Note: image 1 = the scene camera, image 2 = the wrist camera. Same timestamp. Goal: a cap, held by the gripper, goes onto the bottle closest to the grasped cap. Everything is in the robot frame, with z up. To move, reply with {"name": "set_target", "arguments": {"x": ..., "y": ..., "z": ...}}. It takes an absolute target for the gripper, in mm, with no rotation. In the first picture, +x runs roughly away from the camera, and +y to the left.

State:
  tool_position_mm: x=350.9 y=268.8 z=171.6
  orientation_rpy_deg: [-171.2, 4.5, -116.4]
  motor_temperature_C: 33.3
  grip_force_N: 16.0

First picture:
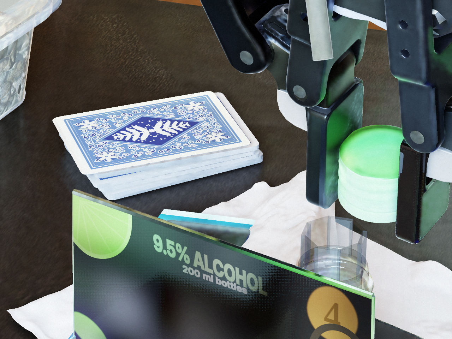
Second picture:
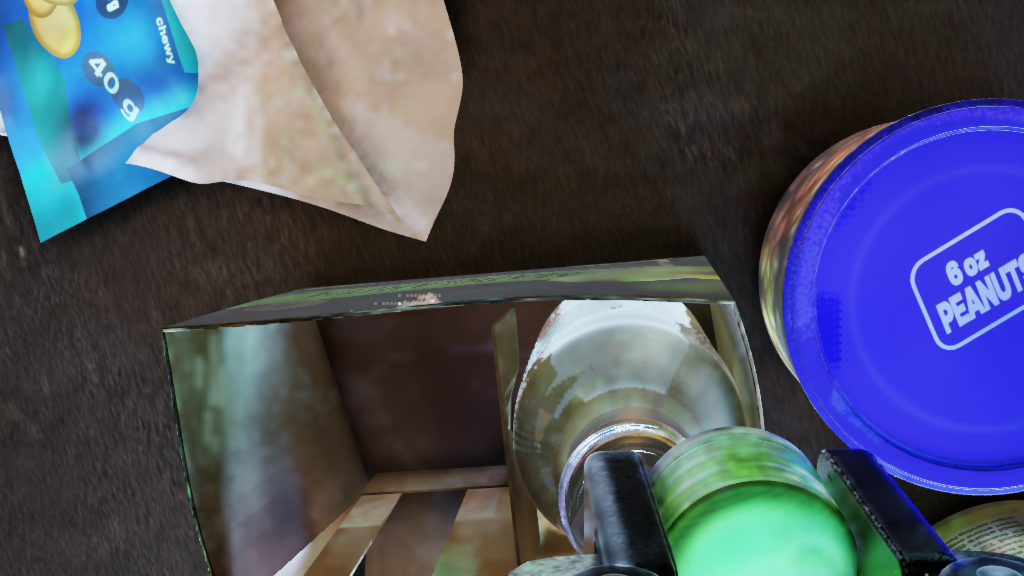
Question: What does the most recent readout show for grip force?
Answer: 16.0 N
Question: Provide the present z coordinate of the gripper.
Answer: 171.6
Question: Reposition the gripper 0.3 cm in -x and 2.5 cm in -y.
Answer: {"name": "set_target", "arguments": {"x": 347.9, "y": 243.8, "z": 171.6}}
